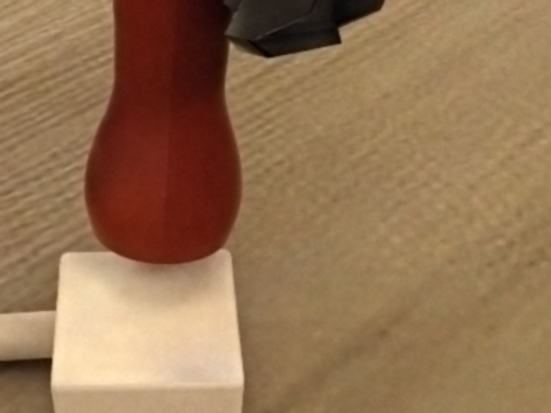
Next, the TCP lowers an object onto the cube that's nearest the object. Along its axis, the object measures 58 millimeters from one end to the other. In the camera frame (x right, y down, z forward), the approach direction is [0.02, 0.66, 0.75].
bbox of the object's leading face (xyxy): [89, 191, 231, 267]
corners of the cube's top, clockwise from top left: [59, 249], [230, 244], [245, 377], [49, 382]
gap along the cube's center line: 6.6 mm
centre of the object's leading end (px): [160, 227]
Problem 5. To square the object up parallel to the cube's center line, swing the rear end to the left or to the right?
left
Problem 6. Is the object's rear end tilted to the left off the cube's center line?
no
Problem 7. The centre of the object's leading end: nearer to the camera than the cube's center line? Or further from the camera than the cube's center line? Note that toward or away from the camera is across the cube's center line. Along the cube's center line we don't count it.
further
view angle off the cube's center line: 46°
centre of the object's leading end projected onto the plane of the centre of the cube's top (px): [161, 258]
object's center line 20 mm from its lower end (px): [167, 109]
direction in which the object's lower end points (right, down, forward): [-0.04, 0.75, 0.66]
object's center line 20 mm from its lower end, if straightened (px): [159, 118]
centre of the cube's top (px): [146, 308]
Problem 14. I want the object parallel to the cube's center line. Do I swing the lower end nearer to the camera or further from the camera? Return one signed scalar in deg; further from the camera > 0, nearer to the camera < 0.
7
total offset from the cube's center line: 12.1 mm
